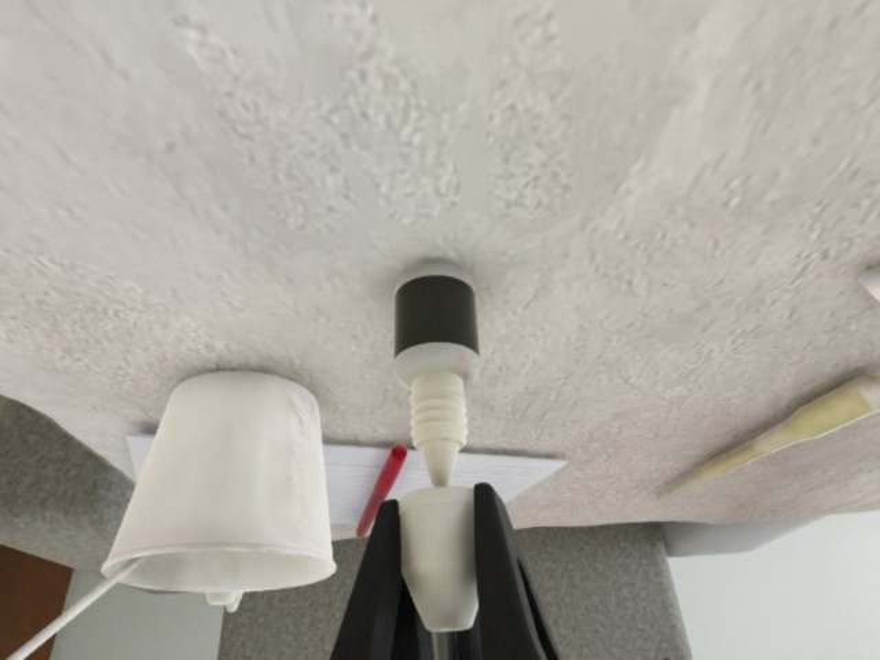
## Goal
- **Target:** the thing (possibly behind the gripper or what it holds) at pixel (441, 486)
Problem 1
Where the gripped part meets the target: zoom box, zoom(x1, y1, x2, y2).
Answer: zoom(360, 420, 560, 620)
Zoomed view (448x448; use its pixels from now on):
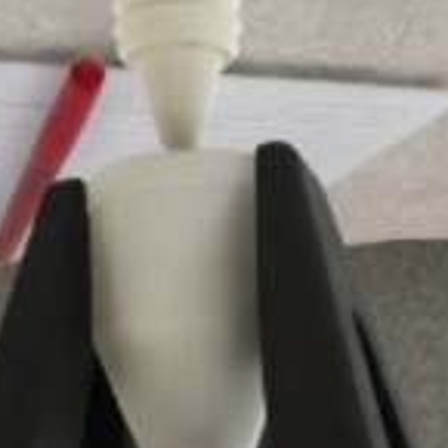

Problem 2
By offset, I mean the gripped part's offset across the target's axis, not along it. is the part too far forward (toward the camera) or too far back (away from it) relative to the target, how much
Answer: too far forward, 1.7 mm

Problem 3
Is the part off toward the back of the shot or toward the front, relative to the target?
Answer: Toward the front

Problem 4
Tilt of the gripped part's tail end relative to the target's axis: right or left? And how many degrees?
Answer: 0°

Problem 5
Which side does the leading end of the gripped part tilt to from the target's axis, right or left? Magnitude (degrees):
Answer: 0°

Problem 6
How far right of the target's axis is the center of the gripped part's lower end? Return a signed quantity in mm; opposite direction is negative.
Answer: 0.1

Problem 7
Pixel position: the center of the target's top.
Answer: (181, 150)

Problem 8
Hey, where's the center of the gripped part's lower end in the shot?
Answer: (184, 178)

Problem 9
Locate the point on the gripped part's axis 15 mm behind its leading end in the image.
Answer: (193, 340)

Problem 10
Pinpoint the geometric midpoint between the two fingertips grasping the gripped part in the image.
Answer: (184, 174)

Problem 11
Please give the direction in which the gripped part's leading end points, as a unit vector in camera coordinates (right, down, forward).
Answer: [-0.05, -0.85, 0.53]

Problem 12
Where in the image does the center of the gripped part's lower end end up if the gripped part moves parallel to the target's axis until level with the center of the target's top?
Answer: (182, 145)
